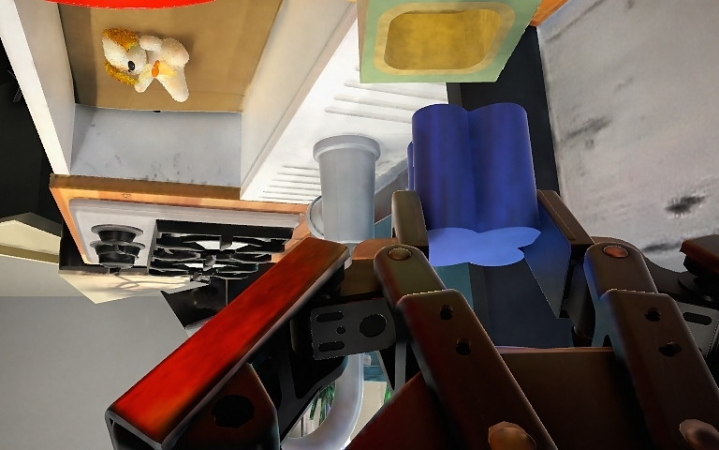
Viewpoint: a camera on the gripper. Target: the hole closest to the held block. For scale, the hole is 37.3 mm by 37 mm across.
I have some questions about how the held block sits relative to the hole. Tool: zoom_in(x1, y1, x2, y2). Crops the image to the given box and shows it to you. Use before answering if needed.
zoom_in(350, 0, 700, 350)
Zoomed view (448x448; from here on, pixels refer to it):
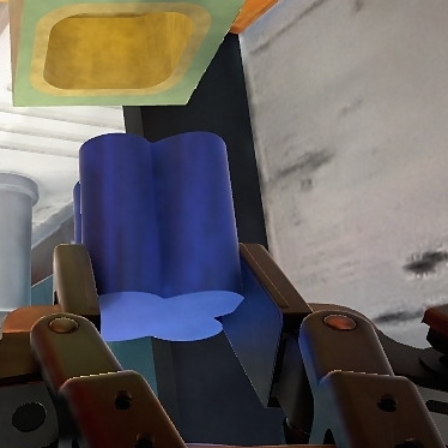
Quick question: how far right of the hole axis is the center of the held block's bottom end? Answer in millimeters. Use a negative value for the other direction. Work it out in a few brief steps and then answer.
Leading end at (145, 171), hole at (114, 54)
Gap along the axis ≈ 35.0 mm
Pushed straight in, it lands at (134, 47)
Its miss has a component of 20.4 px right
Scale that way ≈ 3.81 px/mm
Offset = 20.4 / 3.81 = 5.4 mm
Answer: 5.4
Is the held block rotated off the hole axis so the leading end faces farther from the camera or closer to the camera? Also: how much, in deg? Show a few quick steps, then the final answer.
If it were straight, the held block would be seen about 68° from end-on
It's seen about 60° from end-on
Its rear end leans 68 - 60 = 8° closer to the camera, so its leading end points farther from the camera
Answer: farther, 8°
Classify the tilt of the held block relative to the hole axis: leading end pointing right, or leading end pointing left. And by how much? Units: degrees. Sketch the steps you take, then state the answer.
Leading end at (145, 171)
30 mm back along its center line: (153, 281)
If it were straight, that would be at (155, 286)
The difference has a component of 1.0 px left
At about 4.23 px/mm, that's 1.0 / 4.23 = 0.2 mm
Its rear end leans asin(0.2 / 30) = 0° that way
Answer: 0°
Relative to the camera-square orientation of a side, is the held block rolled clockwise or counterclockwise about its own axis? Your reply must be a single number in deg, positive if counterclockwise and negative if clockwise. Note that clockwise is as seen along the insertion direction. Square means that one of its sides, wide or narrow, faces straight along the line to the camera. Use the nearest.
-11
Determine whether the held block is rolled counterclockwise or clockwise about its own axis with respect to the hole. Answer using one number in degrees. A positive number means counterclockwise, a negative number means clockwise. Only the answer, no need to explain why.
3
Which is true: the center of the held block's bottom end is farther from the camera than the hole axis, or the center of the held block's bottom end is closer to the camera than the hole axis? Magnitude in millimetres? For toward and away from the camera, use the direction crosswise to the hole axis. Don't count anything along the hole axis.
closer, 1.9 mm
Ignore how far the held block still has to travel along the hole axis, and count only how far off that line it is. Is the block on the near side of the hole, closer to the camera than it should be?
Yes
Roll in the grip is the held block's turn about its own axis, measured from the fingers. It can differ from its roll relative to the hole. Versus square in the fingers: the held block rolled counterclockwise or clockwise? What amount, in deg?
clockwise, 1°
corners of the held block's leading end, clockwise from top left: (80, 131), (234, 130), (198, 204), (70, 205)
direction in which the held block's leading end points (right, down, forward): [0.00, -0.93, 0.37]
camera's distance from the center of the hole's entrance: 20.5 cm
